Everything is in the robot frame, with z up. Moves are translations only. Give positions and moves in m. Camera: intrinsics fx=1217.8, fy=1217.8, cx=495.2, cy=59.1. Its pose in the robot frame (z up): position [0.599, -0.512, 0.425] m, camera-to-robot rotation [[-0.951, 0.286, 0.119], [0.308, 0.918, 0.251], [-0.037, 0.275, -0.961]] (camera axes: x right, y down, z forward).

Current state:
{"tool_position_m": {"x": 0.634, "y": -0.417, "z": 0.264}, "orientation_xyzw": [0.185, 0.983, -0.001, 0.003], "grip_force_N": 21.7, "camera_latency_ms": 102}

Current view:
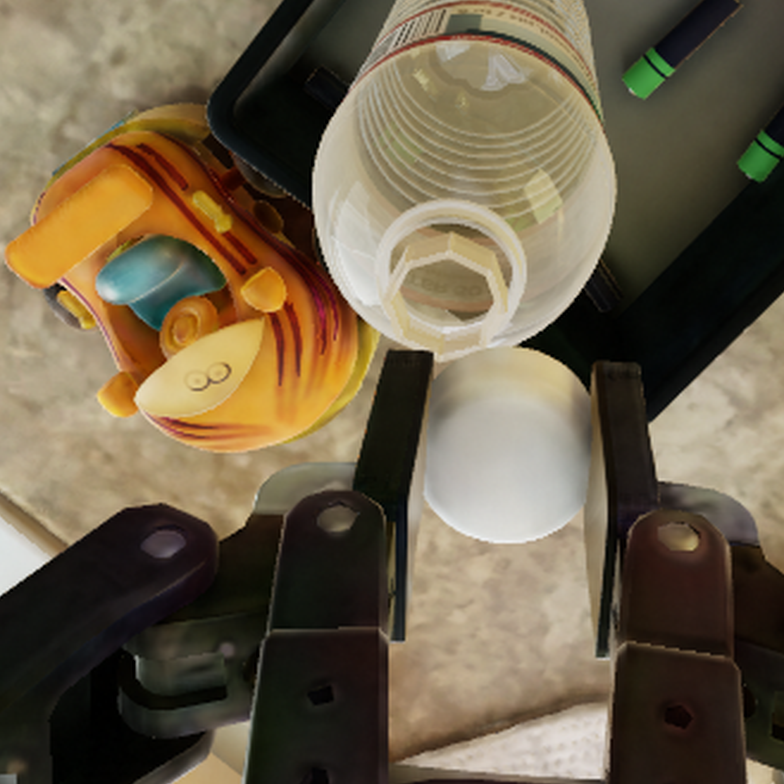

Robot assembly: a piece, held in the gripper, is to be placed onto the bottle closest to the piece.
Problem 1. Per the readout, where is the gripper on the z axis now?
0.264 m

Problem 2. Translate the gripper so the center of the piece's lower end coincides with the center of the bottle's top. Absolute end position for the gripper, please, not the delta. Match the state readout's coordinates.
{"x": 0.644, "y": -0.424, "z": 0.233}

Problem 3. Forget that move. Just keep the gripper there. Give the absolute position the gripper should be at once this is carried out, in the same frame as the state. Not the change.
{"x": 0.634, "y": -0.417, "z": 0.264}
